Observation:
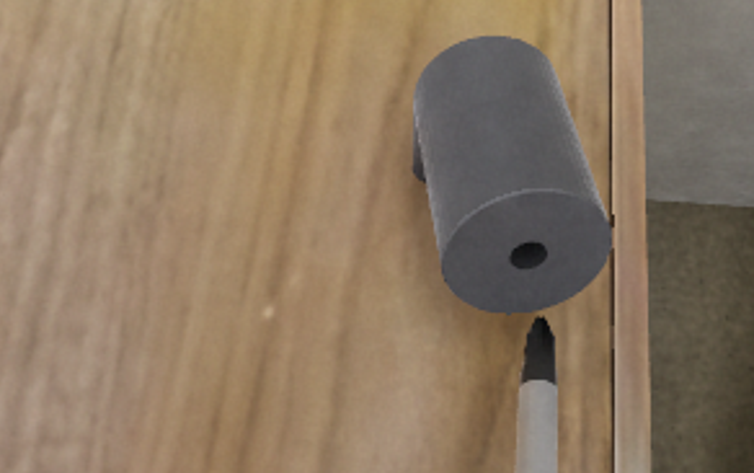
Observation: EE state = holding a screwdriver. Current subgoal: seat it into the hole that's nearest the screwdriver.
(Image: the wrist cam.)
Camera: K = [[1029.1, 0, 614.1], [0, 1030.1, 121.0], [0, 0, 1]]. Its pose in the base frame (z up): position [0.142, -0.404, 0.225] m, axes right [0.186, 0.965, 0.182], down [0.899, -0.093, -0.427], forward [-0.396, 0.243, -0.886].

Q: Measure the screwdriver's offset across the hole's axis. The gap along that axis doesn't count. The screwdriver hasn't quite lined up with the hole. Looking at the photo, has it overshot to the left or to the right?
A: It has overshot to the left.

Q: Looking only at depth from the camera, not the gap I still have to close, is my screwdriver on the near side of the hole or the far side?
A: It's on the far side.

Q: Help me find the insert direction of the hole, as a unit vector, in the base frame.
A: [-0.89, 0.00, -0.45]

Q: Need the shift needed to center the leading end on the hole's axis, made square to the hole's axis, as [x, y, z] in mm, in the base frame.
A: [-1.2, 0.2, 2.4]
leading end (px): [540, 318]
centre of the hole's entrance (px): [528, 255]
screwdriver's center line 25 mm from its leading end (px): [536, 455]
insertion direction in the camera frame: [-0.25, -0.61, 0.75]
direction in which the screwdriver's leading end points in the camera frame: [-0.03, -0.66, 0.75]
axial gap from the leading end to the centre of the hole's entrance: 11.9 mm
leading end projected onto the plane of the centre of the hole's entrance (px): [526, 266]
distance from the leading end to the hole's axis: 2.7 mm
